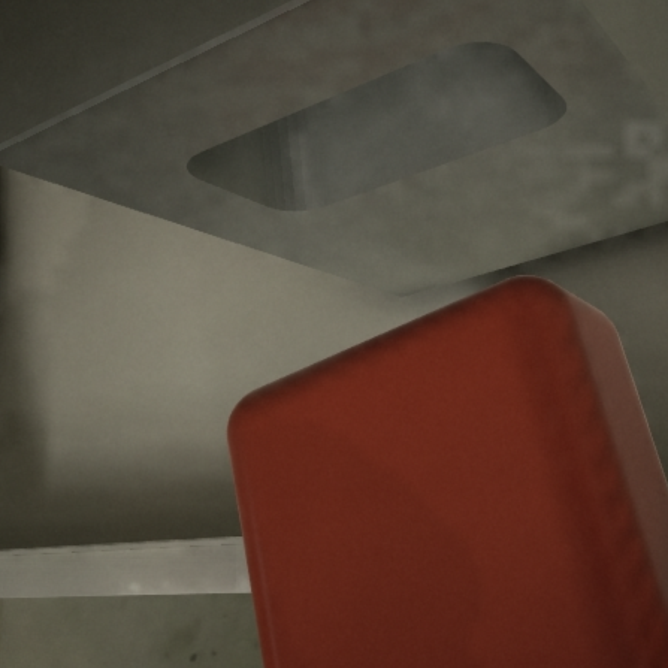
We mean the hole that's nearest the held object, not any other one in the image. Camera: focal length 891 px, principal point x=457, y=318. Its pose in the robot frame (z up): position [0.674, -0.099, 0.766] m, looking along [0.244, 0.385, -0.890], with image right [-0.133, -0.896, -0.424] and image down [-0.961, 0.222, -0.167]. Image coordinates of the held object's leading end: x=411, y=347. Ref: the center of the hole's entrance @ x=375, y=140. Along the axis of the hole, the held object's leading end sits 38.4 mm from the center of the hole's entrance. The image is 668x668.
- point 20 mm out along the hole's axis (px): x=387, y=244
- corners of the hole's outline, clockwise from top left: x=166, y=166, x=493, y=29, x=581, y=115, x=294, y=217

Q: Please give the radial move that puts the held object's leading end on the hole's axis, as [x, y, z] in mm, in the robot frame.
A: [0.0, 1.1, 2.2]
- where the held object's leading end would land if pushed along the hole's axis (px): x=386, y=143

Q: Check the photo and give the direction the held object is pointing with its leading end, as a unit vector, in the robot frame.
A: [0.99, 0.14, -0.05]
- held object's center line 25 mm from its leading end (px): x=445, y=488
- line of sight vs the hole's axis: 64°

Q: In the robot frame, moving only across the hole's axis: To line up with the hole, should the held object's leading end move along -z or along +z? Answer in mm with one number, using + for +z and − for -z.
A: 2.2
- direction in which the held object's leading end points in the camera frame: [-0.24, -0.91, 0.34]

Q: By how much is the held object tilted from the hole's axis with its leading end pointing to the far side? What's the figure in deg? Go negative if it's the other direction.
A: 6

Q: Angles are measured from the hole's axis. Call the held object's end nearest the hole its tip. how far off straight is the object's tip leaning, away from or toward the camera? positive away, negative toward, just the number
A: +6°
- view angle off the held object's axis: 71°
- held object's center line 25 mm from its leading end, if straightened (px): x=430, y=493

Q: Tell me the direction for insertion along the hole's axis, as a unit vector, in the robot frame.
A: [1.00, 0.00, 0.00]

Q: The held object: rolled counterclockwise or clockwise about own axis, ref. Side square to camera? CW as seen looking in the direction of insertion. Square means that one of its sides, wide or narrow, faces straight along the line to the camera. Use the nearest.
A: counterclockwise

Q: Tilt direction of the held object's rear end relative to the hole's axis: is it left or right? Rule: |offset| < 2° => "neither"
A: right

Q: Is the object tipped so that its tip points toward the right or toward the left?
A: Its tip points toward the left.
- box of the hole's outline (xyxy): [166, 29, 581, 217]
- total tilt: 8°
